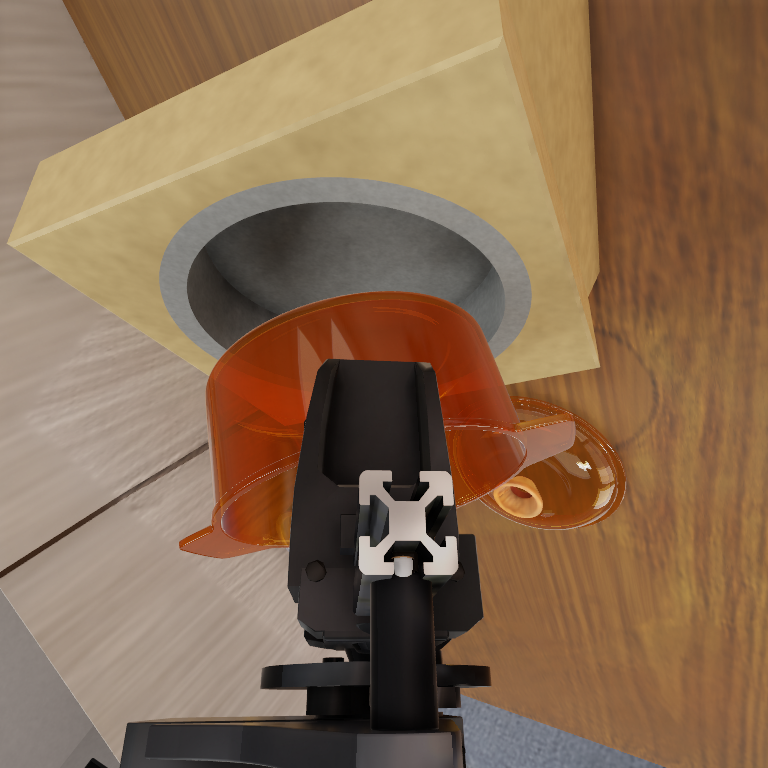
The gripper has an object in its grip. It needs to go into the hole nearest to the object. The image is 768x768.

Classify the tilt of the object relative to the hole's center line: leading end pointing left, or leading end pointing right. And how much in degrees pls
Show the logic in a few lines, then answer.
Leading end at (347, 371)
10 mm back along its center line: (354, 401)
If it were straight, that would be at (345, 402)
The difference has a component of 8.9 px right
At about 3.53 px/mm, that's 8.9 / 3.53 = 2.5 mm
Its rear end leans asin(2.5 / 10) = 14° that way, so its leading end points left
So: left, 14°
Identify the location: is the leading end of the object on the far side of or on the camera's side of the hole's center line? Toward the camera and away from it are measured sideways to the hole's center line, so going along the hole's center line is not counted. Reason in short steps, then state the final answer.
Leading end at (347, 371), hole at (347, 316)
Gap along the axis ≈ 11.2 mm
Pushed straight in, it lands at (349, 339)
Its miss has a component of 22.9 px away from the camera
Scale that way ≈ 1.87 px/mm
Offset = 22.9 / 1.87 = 12.2 mm
So: far side
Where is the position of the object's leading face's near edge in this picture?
(351, 289)
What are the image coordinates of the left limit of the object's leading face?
(209, 395)
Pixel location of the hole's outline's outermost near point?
(353, 202)
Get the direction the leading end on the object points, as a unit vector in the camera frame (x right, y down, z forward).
[-0.24, -0.87, 0.44]
